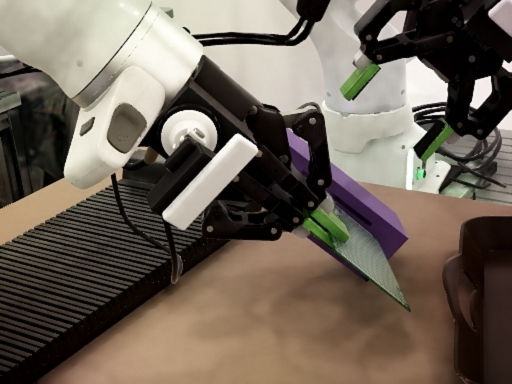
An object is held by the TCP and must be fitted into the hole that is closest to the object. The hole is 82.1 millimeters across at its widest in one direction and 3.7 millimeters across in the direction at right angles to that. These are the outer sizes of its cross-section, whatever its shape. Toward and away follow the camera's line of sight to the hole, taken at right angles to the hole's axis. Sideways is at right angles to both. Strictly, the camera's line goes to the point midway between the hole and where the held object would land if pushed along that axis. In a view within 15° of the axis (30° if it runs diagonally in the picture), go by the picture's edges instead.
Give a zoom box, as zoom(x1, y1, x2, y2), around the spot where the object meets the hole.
zoom(260, 110, 430, 280)
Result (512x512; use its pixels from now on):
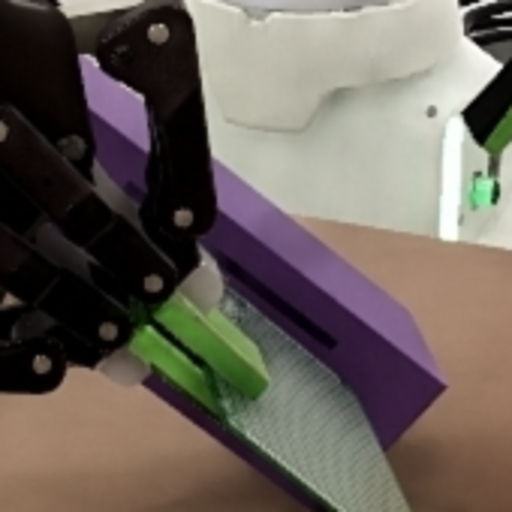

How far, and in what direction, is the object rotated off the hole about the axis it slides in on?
2 degrees clockwise

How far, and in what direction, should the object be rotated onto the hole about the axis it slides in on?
2 degrees counterclockwise

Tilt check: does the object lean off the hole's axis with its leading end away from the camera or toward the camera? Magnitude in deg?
toward, 2°

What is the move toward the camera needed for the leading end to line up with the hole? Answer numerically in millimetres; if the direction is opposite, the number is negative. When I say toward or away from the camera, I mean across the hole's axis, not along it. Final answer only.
3.3

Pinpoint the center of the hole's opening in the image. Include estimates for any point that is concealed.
(231, 267)

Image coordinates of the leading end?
(253, 309)

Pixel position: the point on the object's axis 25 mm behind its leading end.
(269, 348)

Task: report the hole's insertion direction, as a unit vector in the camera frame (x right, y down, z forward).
[-0.07, -0.38, 0.92]

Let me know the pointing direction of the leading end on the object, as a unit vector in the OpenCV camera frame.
[-0.09, -0.40, 0.91]

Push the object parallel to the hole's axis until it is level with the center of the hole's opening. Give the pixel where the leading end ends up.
(240, 274)
